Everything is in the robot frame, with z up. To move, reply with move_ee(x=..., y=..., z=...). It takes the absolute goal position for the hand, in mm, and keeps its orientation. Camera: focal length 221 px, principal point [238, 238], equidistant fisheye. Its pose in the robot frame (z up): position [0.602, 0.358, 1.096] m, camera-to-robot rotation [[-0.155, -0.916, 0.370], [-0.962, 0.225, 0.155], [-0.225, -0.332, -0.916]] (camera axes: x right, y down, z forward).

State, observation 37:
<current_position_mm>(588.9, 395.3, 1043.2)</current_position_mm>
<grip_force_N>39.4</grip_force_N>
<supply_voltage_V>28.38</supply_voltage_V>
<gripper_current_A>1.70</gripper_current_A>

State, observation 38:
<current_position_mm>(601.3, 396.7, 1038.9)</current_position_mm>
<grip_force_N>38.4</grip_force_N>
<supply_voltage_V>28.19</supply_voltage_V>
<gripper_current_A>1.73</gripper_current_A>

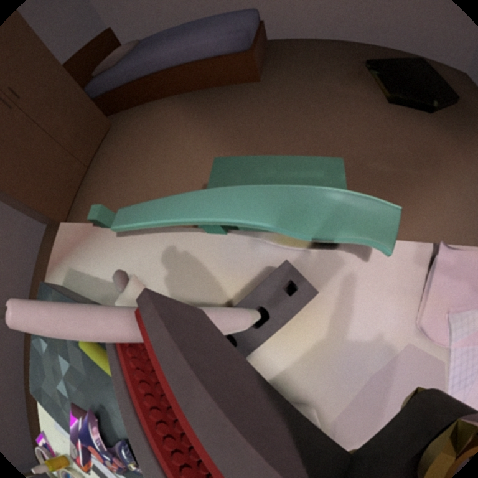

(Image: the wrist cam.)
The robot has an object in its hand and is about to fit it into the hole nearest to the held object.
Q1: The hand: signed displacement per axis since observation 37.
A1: (12.4, 1.4, -4.3)

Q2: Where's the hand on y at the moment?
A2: 396.7 mm

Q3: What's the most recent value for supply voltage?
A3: 28.19 V

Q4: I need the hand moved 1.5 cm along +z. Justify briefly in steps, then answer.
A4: Now at (601.3, 396.7, 1038.9)
Move by (0.0, 0.0, 15.0)
x: 601.3 + 0.0 = 601.3
y: 396.7 + 0.0 = 396.7
z: 1038.9 + 15.0 = 1053.9
Answer: move_ee(x=601.3, y=396.7, z=1053.9)
